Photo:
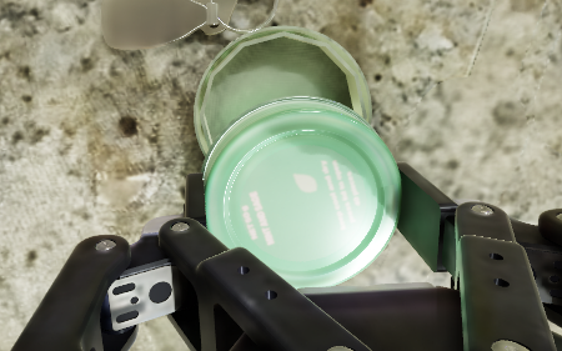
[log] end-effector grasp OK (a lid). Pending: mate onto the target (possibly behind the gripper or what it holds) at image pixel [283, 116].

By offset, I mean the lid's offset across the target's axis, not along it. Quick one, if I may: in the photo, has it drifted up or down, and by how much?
Down, 27 mm
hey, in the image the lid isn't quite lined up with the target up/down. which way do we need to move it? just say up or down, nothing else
up
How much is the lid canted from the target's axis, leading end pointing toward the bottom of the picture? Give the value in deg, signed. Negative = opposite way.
-4.6
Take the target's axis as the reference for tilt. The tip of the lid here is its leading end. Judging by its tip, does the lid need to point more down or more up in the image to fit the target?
down
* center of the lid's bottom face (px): (294, 188)
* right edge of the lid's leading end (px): (390, 188)
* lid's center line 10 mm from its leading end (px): (300, 200)
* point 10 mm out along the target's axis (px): (287, 121)
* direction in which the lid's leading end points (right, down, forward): [-0.01, -0.23, 0.97]
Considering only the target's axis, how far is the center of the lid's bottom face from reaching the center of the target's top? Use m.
Unclear when looking along the axis: roughly 0.000 to 0.016 m. A look from the side would help.
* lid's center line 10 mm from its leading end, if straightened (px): (299, 198)
